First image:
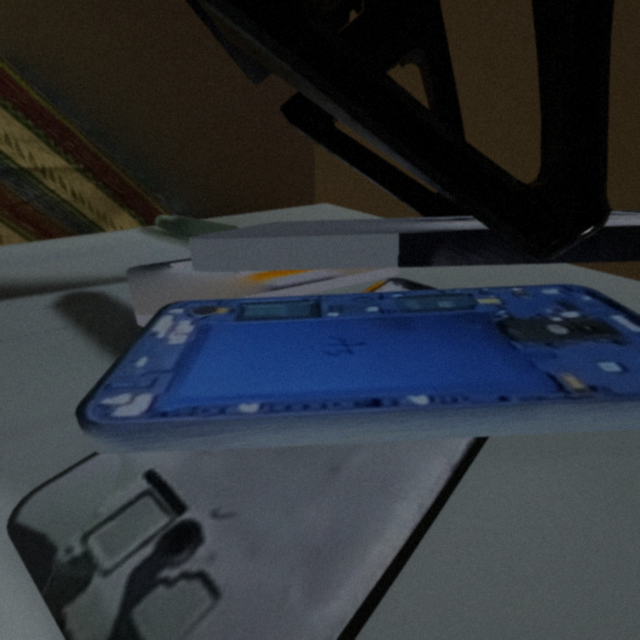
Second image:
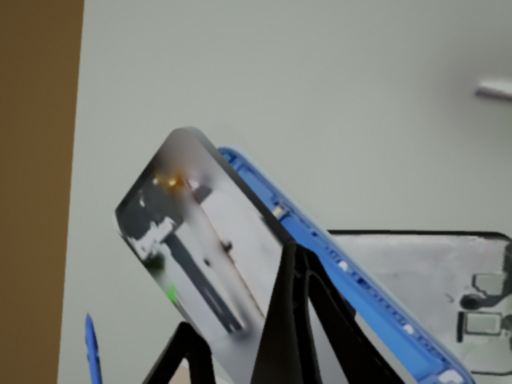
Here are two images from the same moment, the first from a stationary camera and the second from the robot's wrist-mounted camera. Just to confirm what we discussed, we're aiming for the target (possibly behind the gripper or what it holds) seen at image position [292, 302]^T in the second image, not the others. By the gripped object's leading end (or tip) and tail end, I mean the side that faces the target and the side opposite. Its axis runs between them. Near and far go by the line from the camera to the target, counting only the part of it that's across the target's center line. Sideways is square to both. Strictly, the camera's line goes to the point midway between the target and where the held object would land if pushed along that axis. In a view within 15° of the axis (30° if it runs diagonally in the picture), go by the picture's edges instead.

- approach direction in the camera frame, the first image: [0.02, 0.90, 0.43]
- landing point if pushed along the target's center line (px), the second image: [268, 270]
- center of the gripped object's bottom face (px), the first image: [478, 244]

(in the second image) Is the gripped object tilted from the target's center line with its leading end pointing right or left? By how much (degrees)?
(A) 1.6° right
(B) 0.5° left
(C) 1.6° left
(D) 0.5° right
A

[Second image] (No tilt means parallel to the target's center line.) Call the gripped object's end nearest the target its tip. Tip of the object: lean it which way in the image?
Left

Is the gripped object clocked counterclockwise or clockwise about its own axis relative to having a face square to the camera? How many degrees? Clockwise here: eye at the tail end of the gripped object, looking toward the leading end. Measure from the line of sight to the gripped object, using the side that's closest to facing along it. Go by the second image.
clockwise, 13.0°

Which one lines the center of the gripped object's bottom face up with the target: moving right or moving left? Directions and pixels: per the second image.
right

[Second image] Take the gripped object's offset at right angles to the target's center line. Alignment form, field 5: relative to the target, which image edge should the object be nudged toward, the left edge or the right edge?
Right edge

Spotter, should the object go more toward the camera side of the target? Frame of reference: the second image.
No
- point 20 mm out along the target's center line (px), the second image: [282, 322]
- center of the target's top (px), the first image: [399, 333]
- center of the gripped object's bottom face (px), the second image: [249, 296]
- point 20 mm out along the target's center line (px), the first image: [404, 275]
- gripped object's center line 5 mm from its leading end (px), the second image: [244, 302]
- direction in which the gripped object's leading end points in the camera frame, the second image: [0.42, -0.28, 0.87]

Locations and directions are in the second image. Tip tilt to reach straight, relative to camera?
9.1° away from the camera.

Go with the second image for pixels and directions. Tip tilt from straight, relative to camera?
9.1° toward the camera.
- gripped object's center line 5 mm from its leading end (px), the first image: [480, 227]

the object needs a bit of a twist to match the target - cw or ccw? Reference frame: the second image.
ccw

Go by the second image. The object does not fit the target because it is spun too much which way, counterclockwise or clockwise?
clockwise
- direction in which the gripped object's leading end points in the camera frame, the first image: [0.04, 0.96, 0.28]
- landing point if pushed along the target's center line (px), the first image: [464, 335]

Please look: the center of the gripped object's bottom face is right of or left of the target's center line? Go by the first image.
right

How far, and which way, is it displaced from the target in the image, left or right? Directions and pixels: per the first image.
20.2 mm right
